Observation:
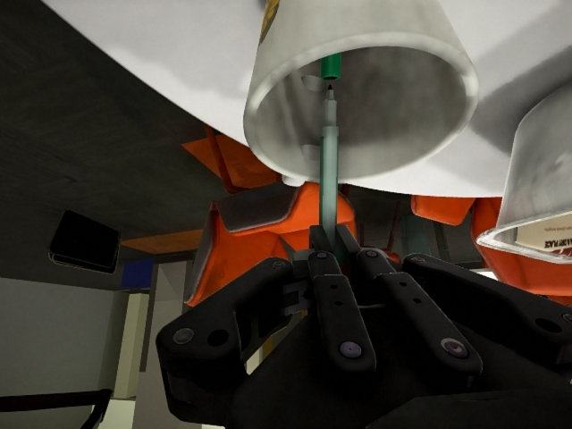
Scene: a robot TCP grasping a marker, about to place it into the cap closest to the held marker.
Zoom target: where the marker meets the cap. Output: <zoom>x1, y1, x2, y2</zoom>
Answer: <zoom>290, 40, 390, 140</zoom>
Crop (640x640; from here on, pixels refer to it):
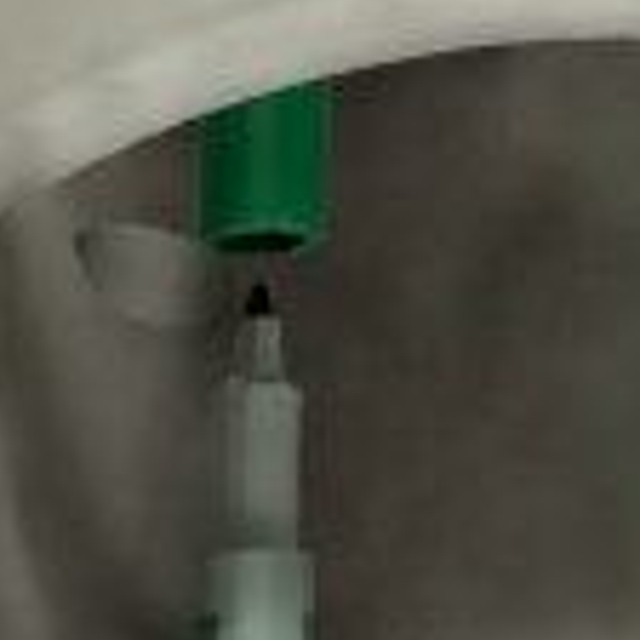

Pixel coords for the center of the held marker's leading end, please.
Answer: (259, 281)

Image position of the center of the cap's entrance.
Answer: (261, 242)

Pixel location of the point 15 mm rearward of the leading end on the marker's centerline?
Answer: (256, 474)

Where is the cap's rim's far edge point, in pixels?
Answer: (260, 253)

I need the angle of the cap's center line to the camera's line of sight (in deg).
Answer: 77

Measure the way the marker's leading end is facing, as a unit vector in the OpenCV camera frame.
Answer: [-0.01, -0.98, -0.20]

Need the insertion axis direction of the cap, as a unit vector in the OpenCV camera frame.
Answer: [-0.01, -0.98, -0.20]

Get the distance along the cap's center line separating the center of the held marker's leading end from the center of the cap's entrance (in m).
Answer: 0.0026

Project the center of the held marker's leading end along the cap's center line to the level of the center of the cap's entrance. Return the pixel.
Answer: (259, 247)

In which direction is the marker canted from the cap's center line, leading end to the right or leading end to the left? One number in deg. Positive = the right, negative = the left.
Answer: 0

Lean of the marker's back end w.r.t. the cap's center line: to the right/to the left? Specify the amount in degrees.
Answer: 0°
